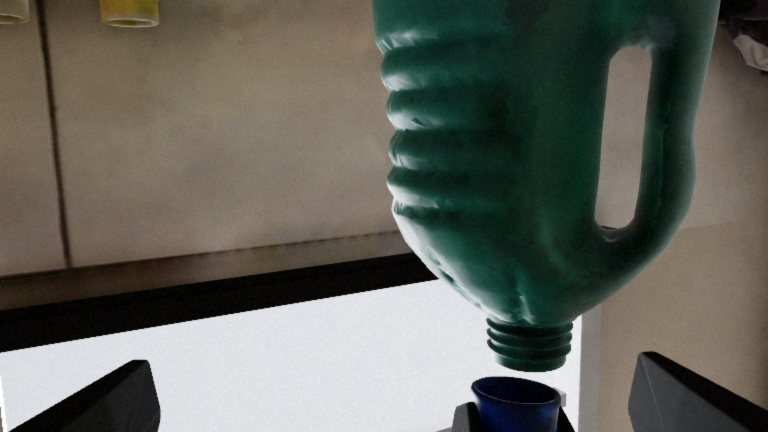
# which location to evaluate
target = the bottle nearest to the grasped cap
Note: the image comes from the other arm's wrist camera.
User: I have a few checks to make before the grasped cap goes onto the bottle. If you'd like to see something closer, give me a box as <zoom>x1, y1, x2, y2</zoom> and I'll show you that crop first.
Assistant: <zoom>450, 272, 610, 432</zoom>
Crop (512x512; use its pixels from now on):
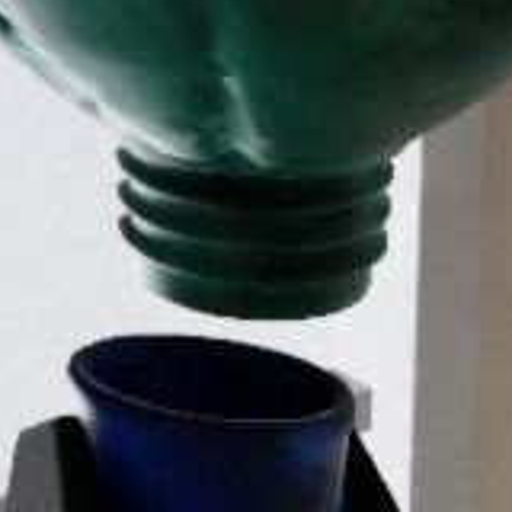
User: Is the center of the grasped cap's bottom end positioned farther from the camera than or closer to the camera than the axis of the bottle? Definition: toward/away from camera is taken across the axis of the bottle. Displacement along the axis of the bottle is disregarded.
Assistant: farther
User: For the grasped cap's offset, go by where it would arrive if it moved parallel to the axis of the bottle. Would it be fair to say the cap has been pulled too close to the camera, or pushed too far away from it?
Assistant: pushed
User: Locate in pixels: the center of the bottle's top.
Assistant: [250, 275]
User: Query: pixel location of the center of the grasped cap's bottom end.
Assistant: [209, 375]
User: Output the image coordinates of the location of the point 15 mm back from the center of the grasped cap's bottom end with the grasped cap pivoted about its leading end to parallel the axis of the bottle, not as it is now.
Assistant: [207, 491]
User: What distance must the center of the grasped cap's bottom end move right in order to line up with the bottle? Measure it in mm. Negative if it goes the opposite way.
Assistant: 4
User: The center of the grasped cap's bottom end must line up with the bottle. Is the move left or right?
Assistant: right
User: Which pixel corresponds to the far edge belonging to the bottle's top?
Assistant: [249, 233]
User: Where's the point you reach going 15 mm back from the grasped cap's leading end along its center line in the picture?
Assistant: [200, 497]
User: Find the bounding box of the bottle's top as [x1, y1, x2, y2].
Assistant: [131, 232, 372, 323]
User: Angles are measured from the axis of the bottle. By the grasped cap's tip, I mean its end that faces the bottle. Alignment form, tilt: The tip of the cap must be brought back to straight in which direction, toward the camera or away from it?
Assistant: The tip must be brought back 8° toward the camera.
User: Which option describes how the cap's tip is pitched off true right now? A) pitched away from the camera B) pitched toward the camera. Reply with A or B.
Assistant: A
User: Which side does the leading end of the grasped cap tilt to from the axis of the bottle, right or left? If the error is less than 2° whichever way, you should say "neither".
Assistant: right
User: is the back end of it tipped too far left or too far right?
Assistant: left
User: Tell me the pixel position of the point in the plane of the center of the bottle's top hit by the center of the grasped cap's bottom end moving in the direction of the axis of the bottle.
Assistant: [211, 249]
